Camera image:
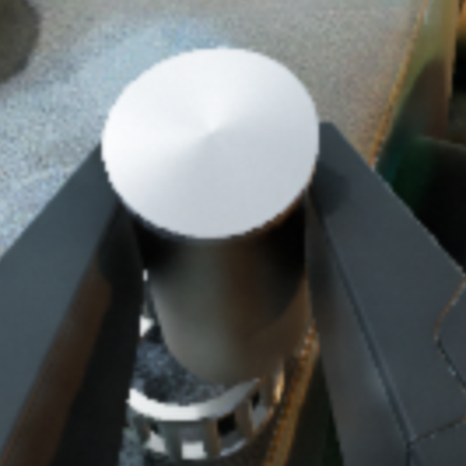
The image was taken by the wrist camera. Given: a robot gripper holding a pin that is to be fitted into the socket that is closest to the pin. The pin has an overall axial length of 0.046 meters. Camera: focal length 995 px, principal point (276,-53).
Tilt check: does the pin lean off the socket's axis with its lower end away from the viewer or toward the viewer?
away
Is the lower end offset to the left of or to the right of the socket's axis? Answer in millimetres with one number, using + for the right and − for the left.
6.6
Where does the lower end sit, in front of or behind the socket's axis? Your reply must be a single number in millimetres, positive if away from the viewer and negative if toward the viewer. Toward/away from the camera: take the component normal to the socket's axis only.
0.3
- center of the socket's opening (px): (187,330)
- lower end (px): (233,309)
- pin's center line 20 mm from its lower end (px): (225,245)
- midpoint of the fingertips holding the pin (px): (211,164)
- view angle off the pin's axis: 22°
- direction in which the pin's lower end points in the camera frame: [0.02, 0.66, 0.75]
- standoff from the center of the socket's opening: 2.0 mm
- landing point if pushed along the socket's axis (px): (234,317)
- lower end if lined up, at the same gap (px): (186,323)
